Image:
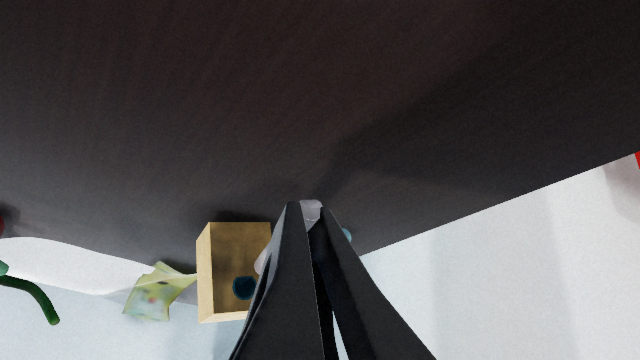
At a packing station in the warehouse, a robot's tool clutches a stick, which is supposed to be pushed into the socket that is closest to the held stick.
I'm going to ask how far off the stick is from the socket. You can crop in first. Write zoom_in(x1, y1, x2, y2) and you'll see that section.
zoom_in(210, 220, 310, 320)
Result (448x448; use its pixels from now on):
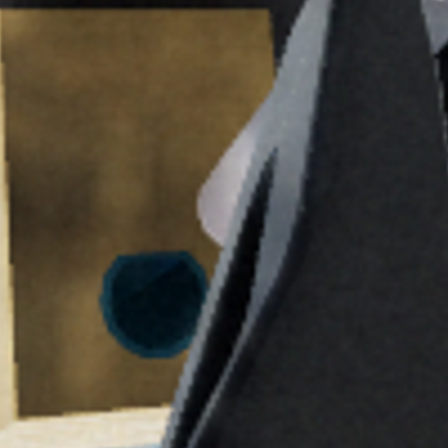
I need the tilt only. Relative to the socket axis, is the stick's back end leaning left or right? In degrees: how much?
Unclear from this view: somewhere between 31 deg left and 5 deg right. I'd look again from closer, or from another side.
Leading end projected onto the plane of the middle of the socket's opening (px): (193, 242)
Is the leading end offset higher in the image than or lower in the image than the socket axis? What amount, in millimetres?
Higher, 5.5 mm
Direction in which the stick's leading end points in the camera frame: [-0.34, 0.46, 0.82]
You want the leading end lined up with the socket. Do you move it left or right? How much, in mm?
Left, 3.0 mm
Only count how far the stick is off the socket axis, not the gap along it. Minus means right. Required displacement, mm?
3.0 mm
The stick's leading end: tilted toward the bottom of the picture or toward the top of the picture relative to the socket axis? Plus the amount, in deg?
Unclear from this view: probably between 12 deg up and 23 deg down. I'd look again from closer, or from another side.
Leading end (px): (241, 206)
